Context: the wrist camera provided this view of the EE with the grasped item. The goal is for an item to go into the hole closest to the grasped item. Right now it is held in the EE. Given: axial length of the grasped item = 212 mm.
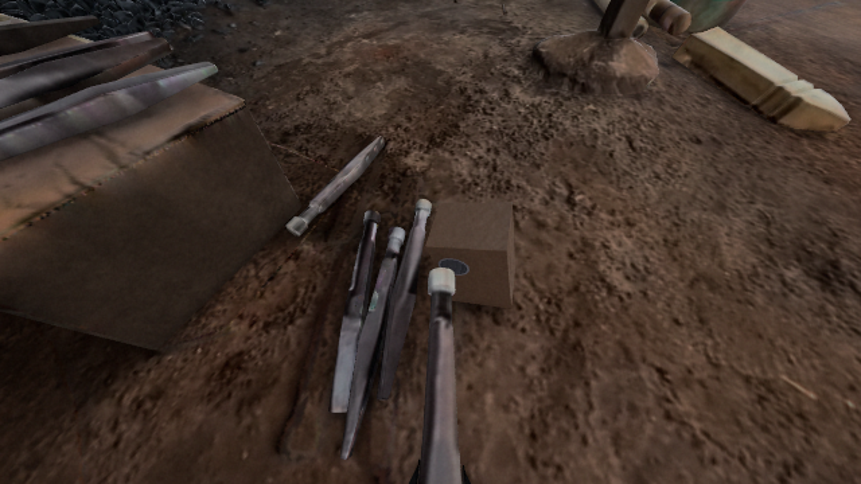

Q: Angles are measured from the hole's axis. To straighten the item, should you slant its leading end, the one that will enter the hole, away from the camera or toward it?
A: toward
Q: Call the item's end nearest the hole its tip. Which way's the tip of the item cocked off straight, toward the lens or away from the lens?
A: Away
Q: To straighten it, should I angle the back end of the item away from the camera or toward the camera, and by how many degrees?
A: Away from the camera, 7.0 degrees
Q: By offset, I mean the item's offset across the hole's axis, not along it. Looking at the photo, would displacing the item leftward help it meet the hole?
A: No
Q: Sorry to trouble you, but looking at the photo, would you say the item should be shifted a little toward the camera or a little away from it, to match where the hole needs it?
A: away
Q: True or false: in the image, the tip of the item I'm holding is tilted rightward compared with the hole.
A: False
